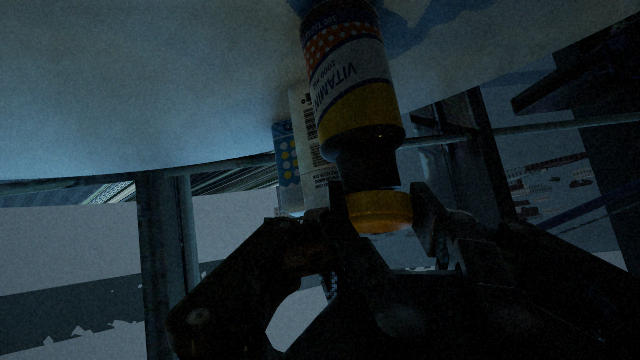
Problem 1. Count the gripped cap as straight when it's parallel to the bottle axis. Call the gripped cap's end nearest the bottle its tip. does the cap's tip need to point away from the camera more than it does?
no
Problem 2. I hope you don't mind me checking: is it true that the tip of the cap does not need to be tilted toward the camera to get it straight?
No
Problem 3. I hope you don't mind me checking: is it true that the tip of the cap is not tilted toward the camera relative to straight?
Yes
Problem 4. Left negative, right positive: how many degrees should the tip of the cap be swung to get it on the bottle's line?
-6.5°
